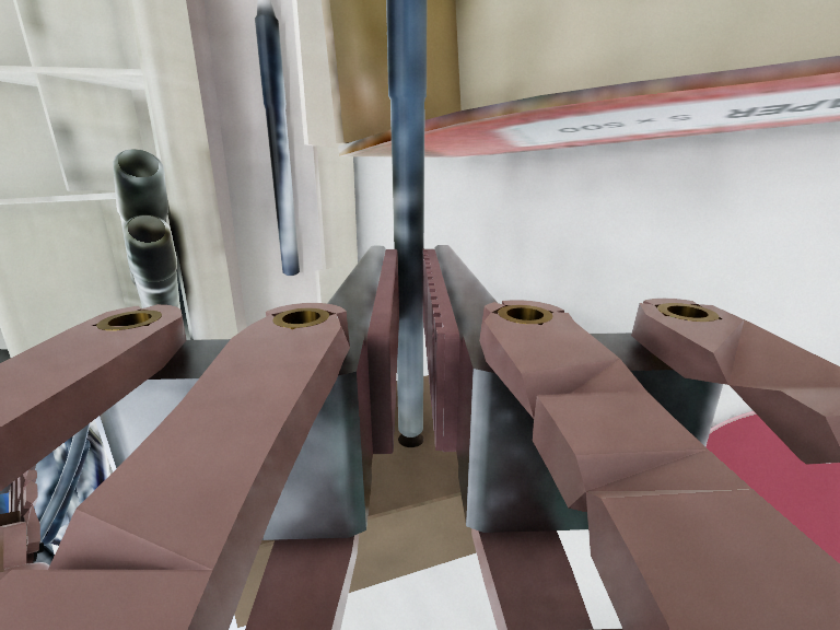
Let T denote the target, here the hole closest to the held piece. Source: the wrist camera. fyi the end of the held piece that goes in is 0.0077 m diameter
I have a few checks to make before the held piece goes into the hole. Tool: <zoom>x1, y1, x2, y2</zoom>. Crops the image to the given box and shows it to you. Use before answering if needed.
<zoom>360, 340, 490, 470</zoom>
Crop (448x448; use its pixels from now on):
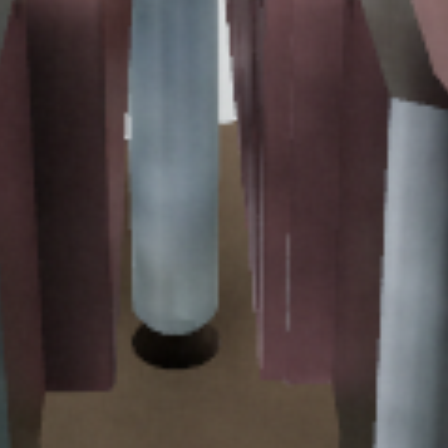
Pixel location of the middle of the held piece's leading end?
[175, 312]
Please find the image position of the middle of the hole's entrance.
[176, 341]
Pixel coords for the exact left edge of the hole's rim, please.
[131, 341]
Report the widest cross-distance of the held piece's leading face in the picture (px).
85 px
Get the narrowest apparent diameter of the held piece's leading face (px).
56 px
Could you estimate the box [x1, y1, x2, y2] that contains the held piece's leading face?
[133, 285, 218, 341]
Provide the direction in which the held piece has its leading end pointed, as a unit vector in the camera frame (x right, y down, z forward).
[0.00, 0.91, 0.42]
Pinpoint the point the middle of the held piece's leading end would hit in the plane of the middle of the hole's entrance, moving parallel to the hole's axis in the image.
[175, 357]
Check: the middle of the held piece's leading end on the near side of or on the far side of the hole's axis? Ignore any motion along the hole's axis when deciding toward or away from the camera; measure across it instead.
Near side
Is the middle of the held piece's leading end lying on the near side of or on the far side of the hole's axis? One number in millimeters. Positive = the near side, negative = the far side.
2.5
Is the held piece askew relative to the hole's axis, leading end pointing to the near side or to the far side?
Far side
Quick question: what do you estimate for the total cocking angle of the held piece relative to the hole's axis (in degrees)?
4°
